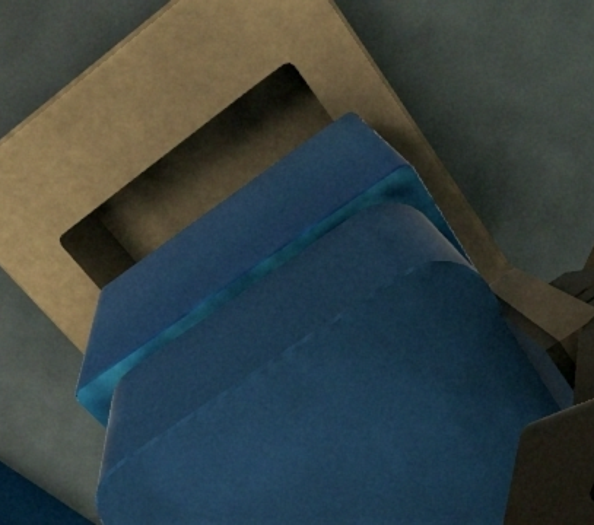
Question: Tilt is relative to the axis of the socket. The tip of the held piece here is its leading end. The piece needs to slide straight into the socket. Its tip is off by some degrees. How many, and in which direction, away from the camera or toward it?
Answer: 4 degrees, toward the camera.

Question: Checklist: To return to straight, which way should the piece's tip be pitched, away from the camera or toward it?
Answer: The tip should be pitched 4° away from the camera.

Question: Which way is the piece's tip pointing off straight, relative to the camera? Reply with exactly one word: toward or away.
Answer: toward

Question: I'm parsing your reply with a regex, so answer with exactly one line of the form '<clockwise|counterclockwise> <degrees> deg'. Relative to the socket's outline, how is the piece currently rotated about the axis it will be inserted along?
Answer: clockwise 2 deg

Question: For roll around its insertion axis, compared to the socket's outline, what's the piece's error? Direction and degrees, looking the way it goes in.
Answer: Clockwise 2°

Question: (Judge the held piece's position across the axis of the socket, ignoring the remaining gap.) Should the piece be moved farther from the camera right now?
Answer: No

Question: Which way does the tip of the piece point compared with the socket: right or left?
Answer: Left

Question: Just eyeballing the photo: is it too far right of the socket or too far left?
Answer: It's too far right.

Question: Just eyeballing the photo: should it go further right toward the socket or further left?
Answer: It should go further left.
